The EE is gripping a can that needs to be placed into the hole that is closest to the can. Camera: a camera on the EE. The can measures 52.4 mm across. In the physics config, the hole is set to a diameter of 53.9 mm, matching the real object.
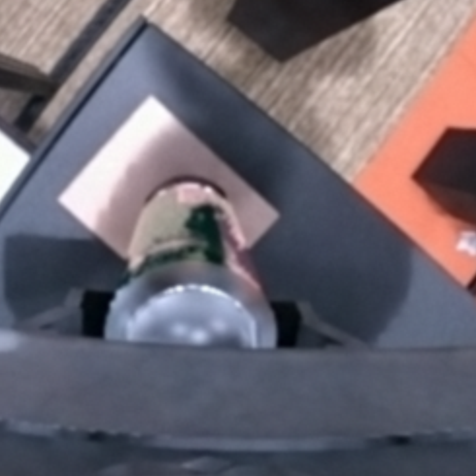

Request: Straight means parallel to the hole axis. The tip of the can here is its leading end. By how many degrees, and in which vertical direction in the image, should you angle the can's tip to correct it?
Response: 4° down

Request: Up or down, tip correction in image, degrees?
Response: Down 4°
